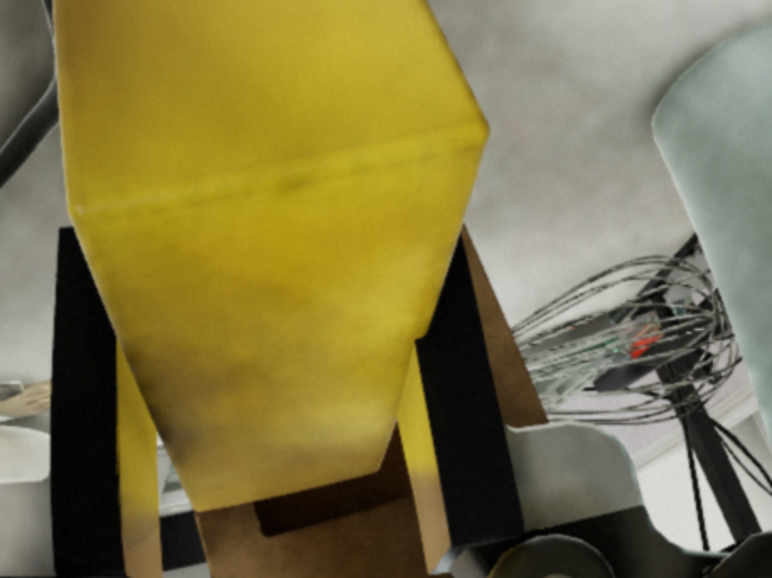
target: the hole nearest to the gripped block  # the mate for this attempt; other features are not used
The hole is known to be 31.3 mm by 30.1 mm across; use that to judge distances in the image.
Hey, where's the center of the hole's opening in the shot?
(332, 425)
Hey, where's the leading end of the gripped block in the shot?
(267, 413)
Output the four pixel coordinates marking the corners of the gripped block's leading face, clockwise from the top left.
(162, 353), (334, 318), (381, 472), (193, 514)
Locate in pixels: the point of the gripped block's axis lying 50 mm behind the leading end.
(258, 252)
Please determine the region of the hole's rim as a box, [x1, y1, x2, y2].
[214, 317, 454, 538]
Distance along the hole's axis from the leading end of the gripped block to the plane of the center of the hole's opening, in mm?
Unclear when looking along the axis: roughly 0 to 11 mm. A look from the side would settle it.
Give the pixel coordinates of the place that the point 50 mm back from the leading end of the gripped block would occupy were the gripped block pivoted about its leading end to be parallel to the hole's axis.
(252, 288)
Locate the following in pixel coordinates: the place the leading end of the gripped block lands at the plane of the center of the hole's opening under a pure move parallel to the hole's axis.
(269, 425)
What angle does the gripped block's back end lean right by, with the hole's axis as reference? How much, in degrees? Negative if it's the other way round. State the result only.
+0.6
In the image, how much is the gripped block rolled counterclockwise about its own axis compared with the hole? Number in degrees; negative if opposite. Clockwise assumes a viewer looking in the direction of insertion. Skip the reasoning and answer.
-2.3
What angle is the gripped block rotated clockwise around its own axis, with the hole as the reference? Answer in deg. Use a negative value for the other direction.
+2.3
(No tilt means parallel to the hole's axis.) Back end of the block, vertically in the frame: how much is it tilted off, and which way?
4.6°, up
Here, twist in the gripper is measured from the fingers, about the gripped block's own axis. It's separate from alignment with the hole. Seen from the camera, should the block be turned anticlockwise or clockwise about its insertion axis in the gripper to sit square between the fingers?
Clockwise
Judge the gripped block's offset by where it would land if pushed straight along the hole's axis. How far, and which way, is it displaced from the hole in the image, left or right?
10 mm left
